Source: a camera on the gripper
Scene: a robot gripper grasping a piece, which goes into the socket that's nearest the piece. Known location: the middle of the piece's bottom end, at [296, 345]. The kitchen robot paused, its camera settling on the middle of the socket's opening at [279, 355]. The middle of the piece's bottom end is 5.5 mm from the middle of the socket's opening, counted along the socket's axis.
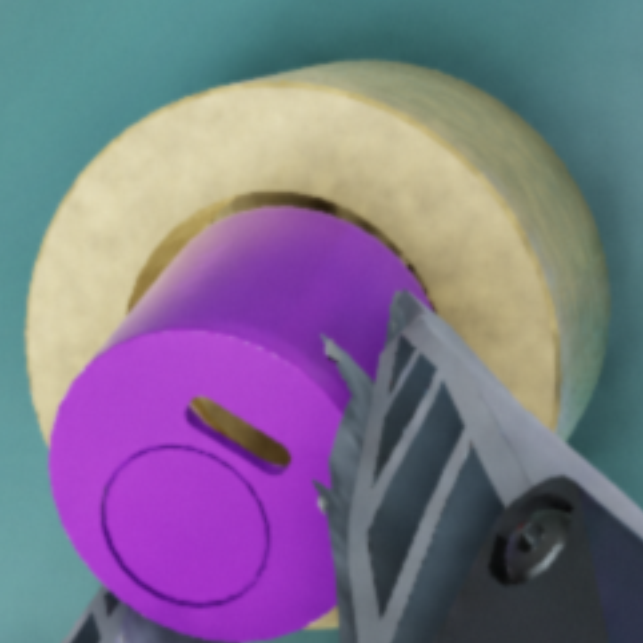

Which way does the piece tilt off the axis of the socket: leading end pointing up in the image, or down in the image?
up
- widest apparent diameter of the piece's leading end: 303 px
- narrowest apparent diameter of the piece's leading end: 262 px
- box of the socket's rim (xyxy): [123, 191, 445, 519]
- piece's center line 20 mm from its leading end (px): [239, 436]
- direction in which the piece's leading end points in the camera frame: [0.37, -0.22, 0.90]
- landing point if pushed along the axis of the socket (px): [309, 335]
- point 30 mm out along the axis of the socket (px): [191, 417]
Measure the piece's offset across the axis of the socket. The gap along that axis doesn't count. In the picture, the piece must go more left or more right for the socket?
More left
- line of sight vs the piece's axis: 27°
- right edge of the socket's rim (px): [445, 367]
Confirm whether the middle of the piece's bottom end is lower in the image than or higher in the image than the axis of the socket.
higher
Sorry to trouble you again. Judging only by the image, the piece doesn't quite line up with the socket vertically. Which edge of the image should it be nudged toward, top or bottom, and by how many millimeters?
Bottom, 2.1 mm
